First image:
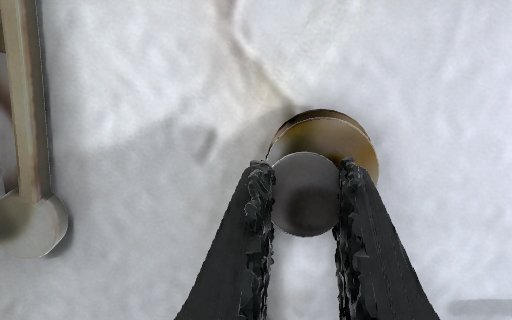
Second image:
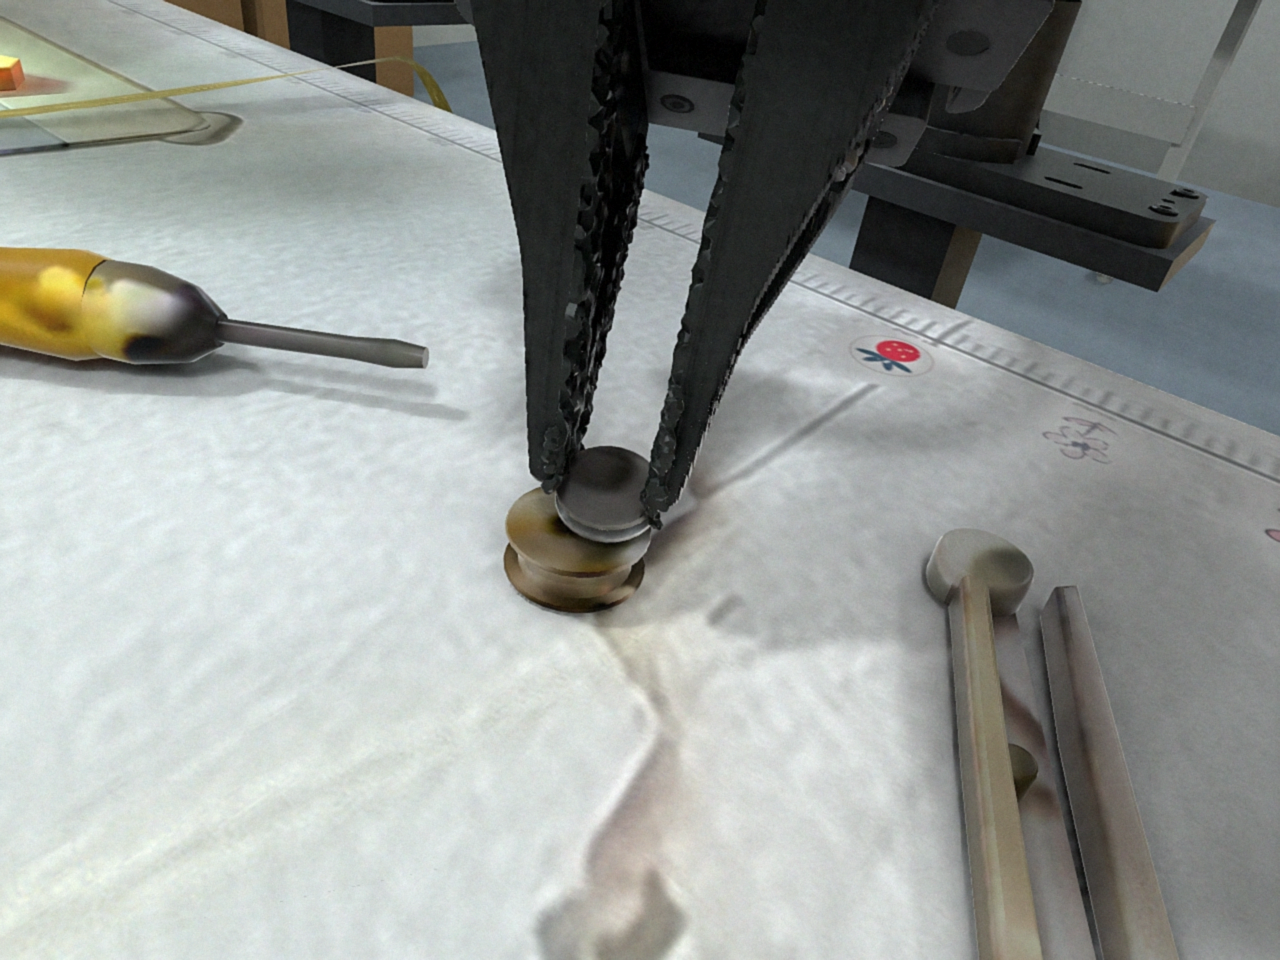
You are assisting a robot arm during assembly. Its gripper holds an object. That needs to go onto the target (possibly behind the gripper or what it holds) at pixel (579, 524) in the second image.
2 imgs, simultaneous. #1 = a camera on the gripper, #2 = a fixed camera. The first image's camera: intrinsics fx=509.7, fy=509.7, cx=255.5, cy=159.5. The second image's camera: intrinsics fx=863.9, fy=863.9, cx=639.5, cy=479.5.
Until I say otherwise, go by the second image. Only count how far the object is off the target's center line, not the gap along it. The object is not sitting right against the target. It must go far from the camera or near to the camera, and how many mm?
Near to the camera, by 2.5 mm.

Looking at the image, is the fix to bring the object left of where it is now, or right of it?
The fix is to bring it left.

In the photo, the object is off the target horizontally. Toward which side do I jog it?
The left side

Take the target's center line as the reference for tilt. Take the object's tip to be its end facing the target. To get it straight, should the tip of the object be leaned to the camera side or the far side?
Lean it 14° to the camera side.

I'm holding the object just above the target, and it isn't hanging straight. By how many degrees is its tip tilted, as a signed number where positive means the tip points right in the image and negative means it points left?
2°

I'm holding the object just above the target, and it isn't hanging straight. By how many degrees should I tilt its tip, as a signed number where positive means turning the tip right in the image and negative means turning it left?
-2°
